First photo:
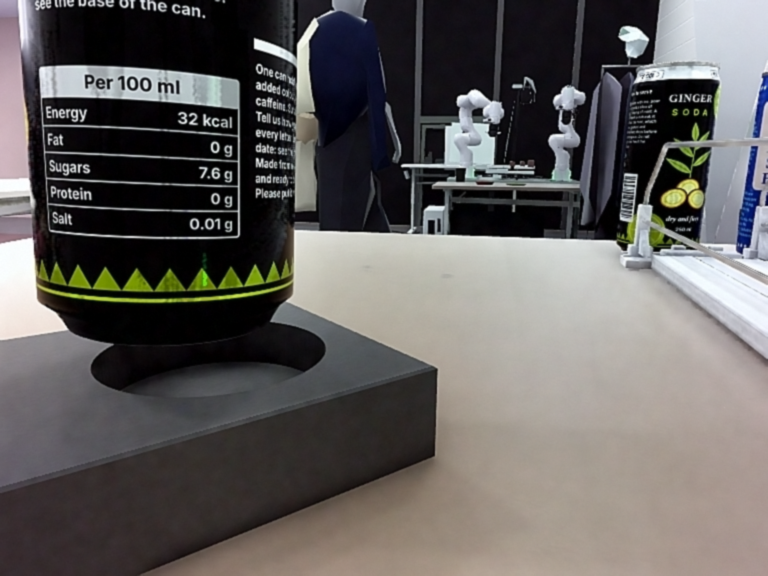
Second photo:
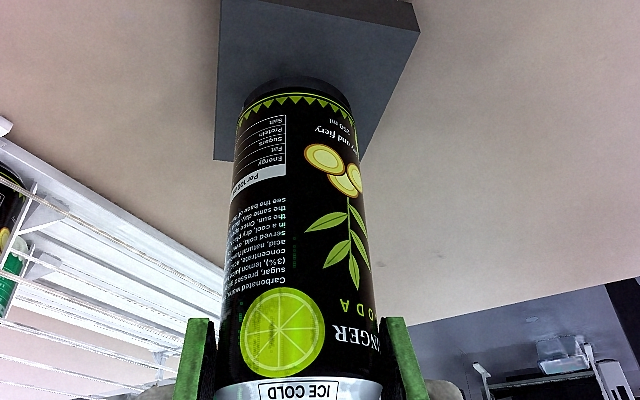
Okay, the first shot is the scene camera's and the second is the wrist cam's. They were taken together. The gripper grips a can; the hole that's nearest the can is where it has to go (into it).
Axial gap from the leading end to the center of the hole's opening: 10.8 mm
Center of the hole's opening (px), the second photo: (297, 120)
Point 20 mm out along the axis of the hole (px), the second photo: (297, 148)
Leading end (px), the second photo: (296, 120)
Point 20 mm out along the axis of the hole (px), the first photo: (209, 277)
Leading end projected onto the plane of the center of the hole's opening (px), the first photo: (178, 362)

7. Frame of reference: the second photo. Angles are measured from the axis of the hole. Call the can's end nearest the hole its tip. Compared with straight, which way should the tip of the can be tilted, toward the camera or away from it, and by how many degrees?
Away from the camera, 3°

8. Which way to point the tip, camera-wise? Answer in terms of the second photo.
Away from the camera.
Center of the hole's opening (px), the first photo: (214, 351)
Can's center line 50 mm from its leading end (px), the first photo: (170, 108)
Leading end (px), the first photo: (174, 320)
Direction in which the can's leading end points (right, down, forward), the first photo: [-0.04, 0.98, 0.18]

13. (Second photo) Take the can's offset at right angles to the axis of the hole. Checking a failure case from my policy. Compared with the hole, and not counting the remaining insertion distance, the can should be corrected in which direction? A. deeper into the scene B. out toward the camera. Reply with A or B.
A

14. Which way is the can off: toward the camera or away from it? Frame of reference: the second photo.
Toward the camera, 10.5 mm.
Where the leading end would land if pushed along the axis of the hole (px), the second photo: (296, 105)
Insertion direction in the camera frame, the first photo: [-0.01, 0.97, 0.23]

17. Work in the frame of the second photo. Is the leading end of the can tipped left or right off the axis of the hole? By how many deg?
0°

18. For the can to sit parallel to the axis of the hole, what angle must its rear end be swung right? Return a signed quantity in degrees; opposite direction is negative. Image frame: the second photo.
0
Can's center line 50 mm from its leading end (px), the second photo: (297, 206)

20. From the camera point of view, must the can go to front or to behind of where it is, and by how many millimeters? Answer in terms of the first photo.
To behind, 5.4 mm

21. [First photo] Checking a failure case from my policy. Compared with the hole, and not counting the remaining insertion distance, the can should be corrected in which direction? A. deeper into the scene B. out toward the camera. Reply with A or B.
A
